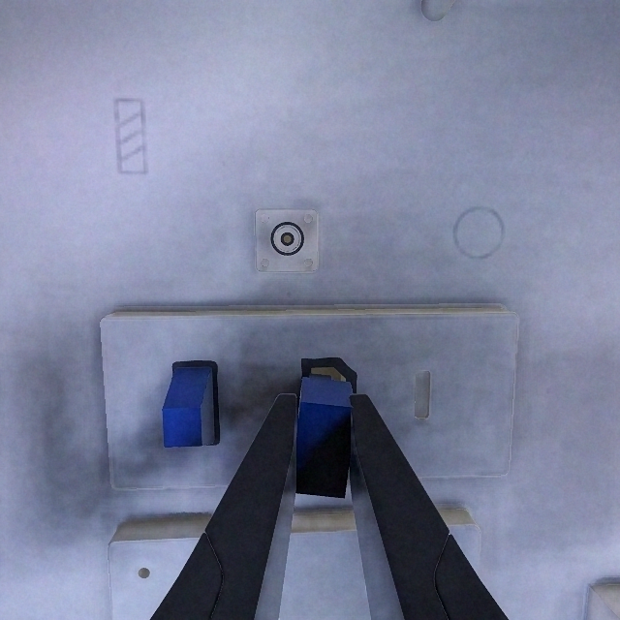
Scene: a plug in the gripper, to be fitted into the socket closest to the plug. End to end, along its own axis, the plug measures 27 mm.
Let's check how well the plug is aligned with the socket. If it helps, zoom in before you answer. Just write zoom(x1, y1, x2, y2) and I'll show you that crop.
zoom(250, 330, 400, 480)
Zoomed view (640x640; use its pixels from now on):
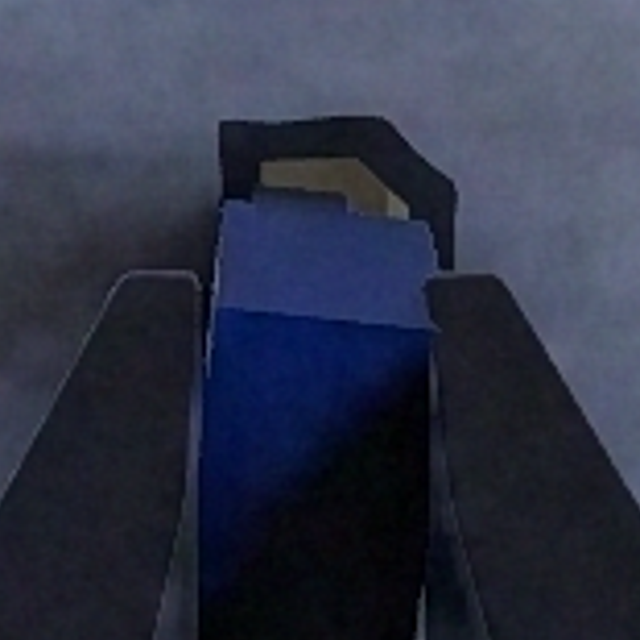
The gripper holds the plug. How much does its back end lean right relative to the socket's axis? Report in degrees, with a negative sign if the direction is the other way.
-4.5
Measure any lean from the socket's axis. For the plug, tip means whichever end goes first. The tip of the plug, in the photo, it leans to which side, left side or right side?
right
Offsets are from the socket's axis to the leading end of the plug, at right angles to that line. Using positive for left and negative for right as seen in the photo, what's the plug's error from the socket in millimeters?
+2 mm
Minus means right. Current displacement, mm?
2 mm
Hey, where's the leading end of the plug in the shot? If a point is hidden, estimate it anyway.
(301, 314)
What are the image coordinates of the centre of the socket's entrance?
(332, 298)
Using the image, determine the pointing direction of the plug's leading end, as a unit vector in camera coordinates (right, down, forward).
[0.01, -0.16, 0.99]
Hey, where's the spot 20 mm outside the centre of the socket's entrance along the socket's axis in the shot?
(371, 421)
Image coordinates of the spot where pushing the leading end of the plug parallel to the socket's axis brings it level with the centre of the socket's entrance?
(297, 299)
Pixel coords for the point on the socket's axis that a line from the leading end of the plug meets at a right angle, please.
(336, 312)
